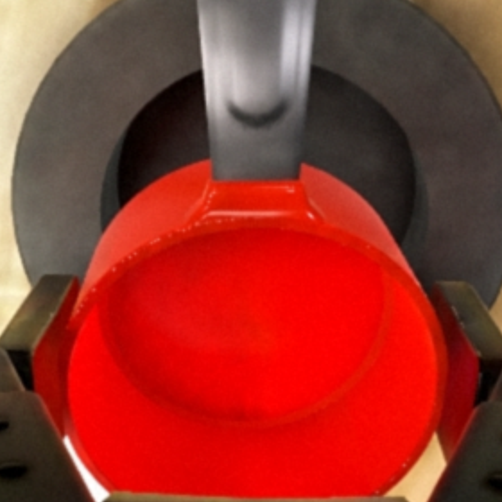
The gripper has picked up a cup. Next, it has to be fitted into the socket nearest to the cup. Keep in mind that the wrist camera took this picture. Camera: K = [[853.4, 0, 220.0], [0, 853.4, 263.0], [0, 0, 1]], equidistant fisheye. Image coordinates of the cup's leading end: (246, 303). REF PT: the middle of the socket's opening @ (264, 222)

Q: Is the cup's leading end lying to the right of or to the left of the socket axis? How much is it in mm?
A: Left, 2.1 mm
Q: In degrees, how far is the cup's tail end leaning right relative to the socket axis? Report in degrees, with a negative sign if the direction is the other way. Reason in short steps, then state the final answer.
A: Leading end at (246, 303)
30 mm back along its center line: (253, 394)
If it were straight, that would be at (237, 389)
The difference has a component of 16.2 px right
At about 6.39 px/mm, that's 16.2 / 6.39 = 2.5 mm
Its tail end leans asin(2.5 / 30) = 5° that way, so its leading end points left
So: 5
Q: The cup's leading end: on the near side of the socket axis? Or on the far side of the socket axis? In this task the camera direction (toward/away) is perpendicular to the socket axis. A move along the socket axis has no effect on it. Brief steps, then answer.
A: Leading end at (246, 303), socket at (264, 222)
Gap along the axis ≈ 11.2 mm
Pushed straight in, it lands at (248, 278)
Its miss has a component of 57.5 px to the far side
Scale that way ≈ 4.69 px/mm
Offset = 57.5 / 4.69 = 12.3 mm
So: Far side
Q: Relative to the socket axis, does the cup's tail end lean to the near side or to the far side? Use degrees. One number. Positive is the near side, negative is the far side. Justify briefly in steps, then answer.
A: Leading end at (246, 303)
30 mm back along its center line: (253, 394)
If it were straight, that would be at (237, 389)
The difference has a component of 3.8 px to the far side
At about 5.36 px/mm, that's 3.8 / 5.36 = 0.7 mm
Its tail end leans asin(0.7 / 30) = 1° that way, so its leading end points to the near side
So: -1
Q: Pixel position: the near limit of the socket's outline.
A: (276, 58)
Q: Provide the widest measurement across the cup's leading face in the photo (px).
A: 313 px
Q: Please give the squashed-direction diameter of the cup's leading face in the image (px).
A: 277 px
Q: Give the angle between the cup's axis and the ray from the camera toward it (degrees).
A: 28 degrees
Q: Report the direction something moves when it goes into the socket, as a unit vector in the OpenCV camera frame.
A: [0.07, -0.40, 0.91]
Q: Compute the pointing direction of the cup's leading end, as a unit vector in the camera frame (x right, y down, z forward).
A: [-0.01, -0.43, 0.90]
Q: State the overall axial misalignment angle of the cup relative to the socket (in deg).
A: 5 degrees
